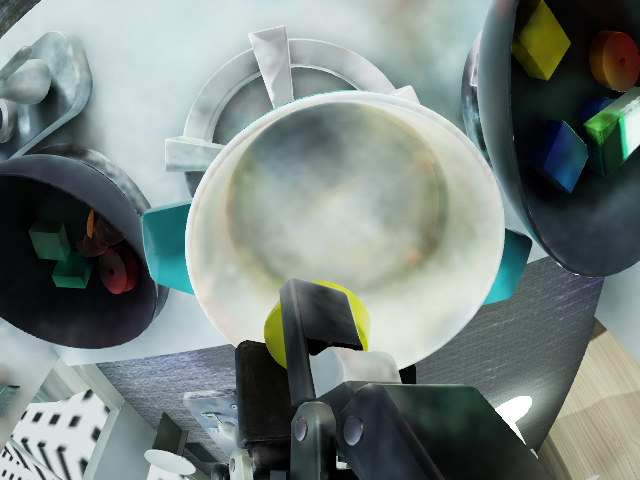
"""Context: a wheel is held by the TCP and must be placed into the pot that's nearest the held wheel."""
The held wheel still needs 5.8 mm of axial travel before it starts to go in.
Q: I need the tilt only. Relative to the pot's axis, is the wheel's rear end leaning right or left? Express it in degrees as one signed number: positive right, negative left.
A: -15
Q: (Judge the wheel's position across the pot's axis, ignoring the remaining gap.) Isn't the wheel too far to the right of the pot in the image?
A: No
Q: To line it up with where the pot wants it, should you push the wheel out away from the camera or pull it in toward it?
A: Pull in
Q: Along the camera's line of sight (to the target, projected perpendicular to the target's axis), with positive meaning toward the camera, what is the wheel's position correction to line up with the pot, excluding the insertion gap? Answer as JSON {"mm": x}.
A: {"mm": 17}
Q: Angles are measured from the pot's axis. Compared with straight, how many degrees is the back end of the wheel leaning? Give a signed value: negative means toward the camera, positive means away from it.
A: -7°
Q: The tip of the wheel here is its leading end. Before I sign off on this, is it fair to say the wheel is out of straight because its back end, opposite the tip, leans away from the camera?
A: No
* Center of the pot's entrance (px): [353, 271]
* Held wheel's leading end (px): [322, 323]
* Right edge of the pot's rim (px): [499, 246]
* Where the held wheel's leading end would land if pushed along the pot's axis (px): [321, 313]
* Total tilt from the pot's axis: 16°
